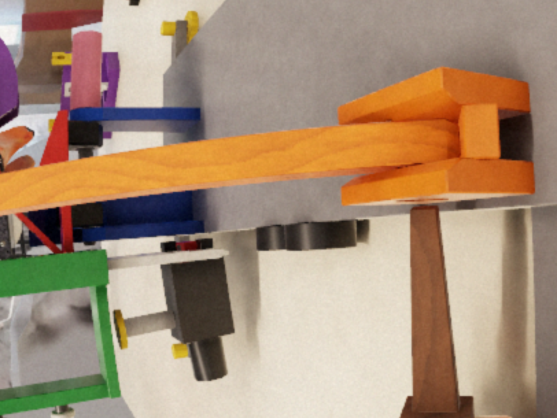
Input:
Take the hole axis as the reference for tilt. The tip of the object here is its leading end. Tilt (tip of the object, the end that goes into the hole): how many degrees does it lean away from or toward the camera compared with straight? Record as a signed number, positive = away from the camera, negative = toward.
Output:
-9°
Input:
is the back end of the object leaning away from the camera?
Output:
yes
